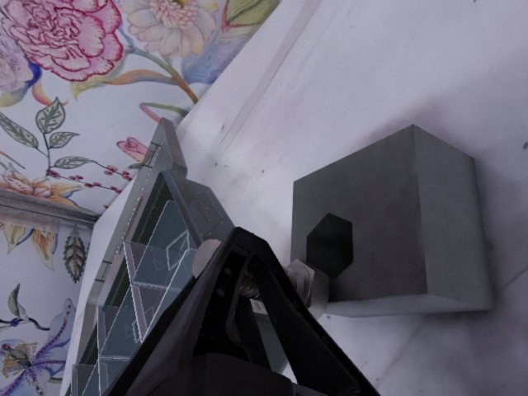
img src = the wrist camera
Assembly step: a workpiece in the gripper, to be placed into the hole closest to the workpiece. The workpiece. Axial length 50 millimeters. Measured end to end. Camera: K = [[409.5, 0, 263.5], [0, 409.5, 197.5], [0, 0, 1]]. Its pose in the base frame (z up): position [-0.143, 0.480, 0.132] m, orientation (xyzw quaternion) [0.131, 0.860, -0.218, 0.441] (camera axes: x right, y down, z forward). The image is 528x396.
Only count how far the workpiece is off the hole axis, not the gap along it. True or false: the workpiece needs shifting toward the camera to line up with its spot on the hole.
True
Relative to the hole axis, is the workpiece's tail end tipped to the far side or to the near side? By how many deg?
0 deg
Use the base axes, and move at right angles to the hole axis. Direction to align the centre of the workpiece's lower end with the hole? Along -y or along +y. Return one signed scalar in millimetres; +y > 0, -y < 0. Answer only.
-18
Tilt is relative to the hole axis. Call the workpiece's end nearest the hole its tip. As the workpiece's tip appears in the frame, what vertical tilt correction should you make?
Tip tilted up
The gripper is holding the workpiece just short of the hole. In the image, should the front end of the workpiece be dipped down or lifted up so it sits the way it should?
up
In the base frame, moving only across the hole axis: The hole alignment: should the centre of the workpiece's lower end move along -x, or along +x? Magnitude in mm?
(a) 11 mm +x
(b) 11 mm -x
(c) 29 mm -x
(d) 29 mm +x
b
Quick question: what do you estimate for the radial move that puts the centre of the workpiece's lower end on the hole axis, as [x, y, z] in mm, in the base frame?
[-11.3, -17.6, 0.0]
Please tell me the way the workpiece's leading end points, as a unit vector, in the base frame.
[0.05, 0.12, -0.99]
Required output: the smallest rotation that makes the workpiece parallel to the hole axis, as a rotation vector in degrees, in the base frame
[-7, 3, 0]
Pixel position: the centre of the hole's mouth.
(328, 248)
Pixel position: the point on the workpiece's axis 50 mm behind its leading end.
(202, 258)
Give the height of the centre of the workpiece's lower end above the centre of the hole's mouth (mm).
3 mm
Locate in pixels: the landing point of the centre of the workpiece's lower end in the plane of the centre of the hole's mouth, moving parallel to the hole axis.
(313, 297)
